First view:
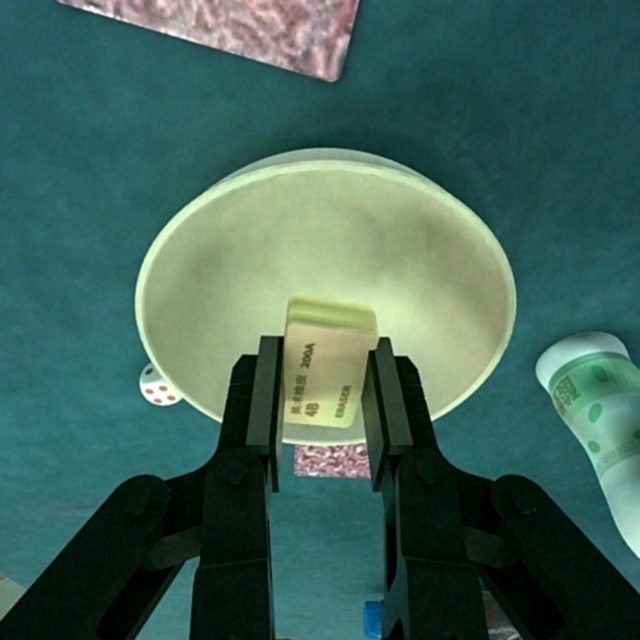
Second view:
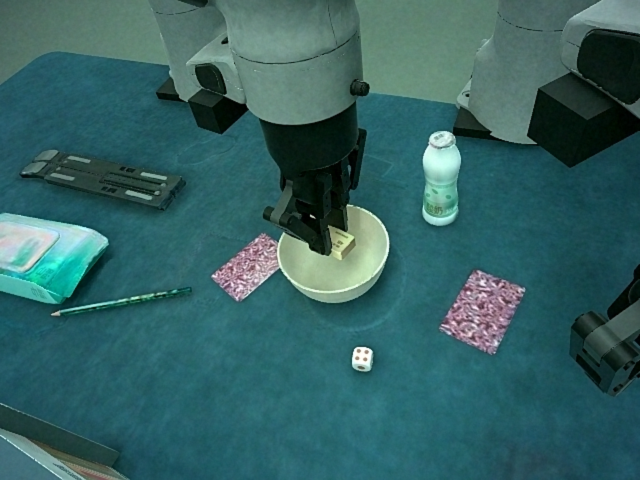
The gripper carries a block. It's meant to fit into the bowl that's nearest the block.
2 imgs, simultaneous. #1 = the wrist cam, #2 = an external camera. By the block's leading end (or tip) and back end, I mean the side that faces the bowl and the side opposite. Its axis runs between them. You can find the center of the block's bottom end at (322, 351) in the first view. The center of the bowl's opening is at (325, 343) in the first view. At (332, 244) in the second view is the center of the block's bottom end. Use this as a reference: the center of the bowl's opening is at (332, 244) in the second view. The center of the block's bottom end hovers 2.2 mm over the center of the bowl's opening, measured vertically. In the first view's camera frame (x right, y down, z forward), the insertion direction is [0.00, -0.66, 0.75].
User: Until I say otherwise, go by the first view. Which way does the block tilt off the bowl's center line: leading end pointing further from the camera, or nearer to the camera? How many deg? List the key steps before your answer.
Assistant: Leading end at (322, 351)
10 mm back along its center line: (322, 375)
If it were straight, that would be at (322, 375)
The difference has a component of 0.5 px nearer to the camera
At about 2.26 px/mm, that's 0.5 / 2.26 = 0.2 mm
Its back end leans asin(0.2 / 10) = 1° that way, so its leading end points further from the camera
Answer: 1° further
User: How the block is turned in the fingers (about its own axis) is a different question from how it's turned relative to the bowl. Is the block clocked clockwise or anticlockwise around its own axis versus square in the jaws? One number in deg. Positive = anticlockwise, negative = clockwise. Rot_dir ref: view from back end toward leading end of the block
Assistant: -7
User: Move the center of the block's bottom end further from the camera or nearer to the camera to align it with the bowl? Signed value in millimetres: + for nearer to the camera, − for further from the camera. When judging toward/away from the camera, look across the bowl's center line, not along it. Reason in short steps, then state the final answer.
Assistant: The first view: leading end at (322, 351), bowl at (325, 343)
The second view: leading end at (332, 244), bowl at (332, 244)
Let g be the gap along the axis, d the offset away from the first view's camera, and s the offset to the right in the first view
s ≈ -0.8 mm
In the first view it looks 2.5 mm out along the axis: 0.7 g + 0.72 d = 2.5
In the second view it looks 0.2 mm out along the axis: 0.63 g - 0.48 d + 0.61 s = 0.2
Solving: g = 2.1 mm, d = 1.4 mm
Answer: 1.4
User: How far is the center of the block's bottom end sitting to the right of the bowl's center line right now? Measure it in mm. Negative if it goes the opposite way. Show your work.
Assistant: Leading end at (322, 351), bowl at (325, 343)
Gap along the axis ≈ 2.2 mm
Pushed straight in, it lands at (322, 346)
Its miss has a component of 2.7 px to the left
Scale that way ≈ 3.16 px/mm
Offset = 2.7 / 3.16 = 0.9 mm
Answer: -0.9
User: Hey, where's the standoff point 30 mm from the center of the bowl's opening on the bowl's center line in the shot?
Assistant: (325, 423)
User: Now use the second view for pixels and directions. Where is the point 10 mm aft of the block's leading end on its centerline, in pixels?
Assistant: (331, 238)
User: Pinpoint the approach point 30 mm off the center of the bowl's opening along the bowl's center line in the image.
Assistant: (328, 225)
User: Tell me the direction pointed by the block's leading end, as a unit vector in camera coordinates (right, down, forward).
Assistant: [0.16, 0.64, 0.75]
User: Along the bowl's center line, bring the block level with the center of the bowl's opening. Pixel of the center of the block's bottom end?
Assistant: (333, 245)
